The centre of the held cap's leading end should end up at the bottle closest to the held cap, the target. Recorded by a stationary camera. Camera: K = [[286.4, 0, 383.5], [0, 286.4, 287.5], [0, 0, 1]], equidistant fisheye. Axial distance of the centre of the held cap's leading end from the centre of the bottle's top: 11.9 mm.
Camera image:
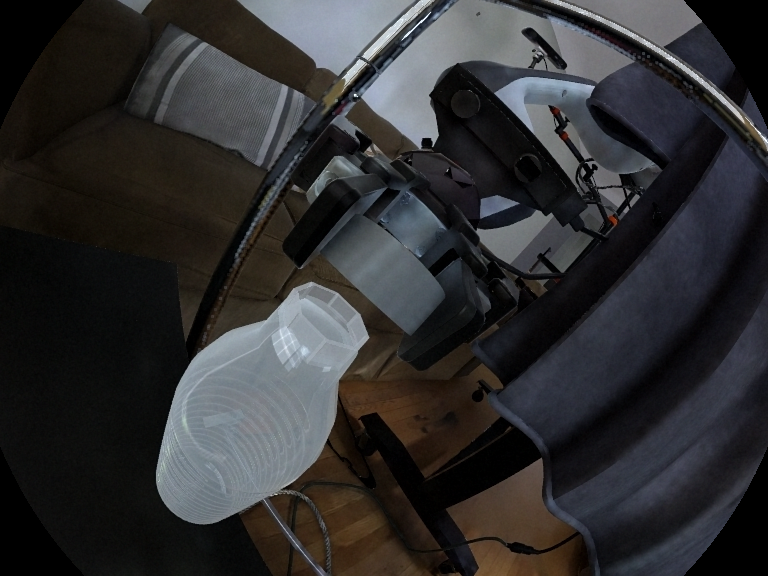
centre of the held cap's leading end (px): [365, 293]
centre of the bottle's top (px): [332, 314]
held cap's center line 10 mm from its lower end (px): [393, 263]
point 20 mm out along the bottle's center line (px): [379, 258]
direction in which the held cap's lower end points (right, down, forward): [-0.68, 0.73, -0.04]
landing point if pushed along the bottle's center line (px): [337, 325]
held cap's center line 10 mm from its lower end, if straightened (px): [391, 263]
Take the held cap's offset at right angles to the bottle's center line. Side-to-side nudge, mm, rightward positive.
-2.9 mm
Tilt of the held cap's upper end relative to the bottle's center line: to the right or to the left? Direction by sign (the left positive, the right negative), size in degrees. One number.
-2
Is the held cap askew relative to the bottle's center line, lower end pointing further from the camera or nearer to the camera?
nearer
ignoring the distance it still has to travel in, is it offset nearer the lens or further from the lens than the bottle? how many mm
nearer the lens, 3.0 mm
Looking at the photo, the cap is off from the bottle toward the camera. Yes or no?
Yes
